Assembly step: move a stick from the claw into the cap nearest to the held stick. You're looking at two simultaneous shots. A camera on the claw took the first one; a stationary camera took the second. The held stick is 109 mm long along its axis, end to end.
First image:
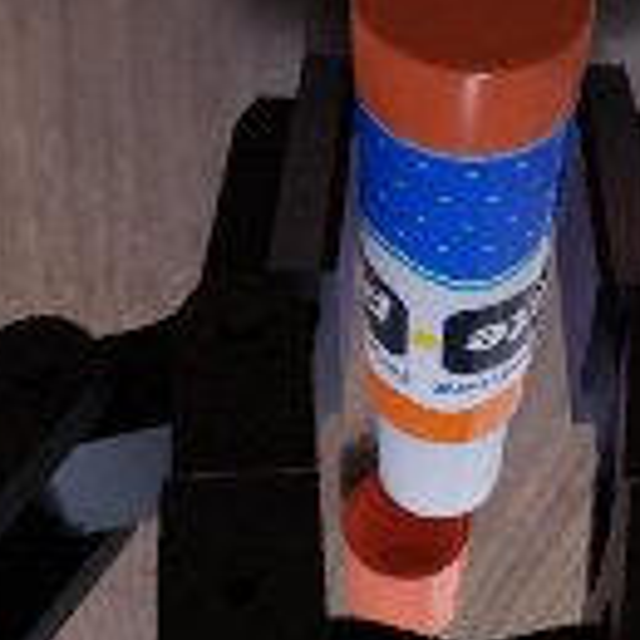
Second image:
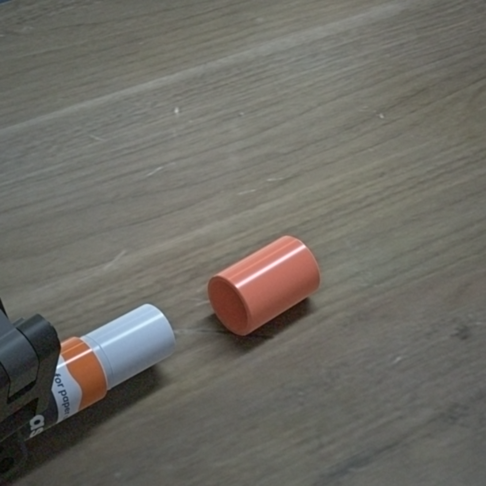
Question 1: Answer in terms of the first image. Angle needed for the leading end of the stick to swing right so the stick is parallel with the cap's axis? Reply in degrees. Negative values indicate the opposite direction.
0
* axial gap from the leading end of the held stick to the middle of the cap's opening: 30 mm
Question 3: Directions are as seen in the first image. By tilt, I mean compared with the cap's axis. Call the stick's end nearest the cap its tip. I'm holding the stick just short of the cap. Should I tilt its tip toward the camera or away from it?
Toward the camera.
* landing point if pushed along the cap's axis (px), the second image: (219, 293)
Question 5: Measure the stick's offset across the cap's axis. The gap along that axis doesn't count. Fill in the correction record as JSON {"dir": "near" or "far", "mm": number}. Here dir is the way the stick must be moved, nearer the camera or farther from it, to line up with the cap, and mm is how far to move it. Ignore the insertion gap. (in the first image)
{"dir": "far", "mm": 3}
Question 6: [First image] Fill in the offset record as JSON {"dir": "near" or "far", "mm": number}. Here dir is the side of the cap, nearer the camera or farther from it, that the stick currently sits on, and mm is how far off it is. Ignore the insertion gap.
{"dir": "near", "mm": 3}
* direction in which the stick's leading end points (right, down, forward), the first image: [0.00, 0.54, 0.84]
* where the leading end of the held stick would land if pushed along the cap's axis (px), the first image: (433, 534)
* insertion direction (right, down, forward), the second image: [0.75, -0.43, 0.50]
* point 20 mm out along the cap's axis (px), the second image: (187, 330)
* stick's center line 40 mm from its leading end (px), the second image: (67, 378)
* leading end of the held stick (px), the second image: (157, 329)
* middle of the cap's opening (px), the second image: (228, 305)
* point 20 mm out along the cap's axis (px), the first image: (408, 473)
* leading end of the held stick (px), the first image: (439, 462)
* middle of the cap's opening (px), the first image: (406, 520)
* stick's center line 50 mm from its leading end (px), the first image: (451, 306)
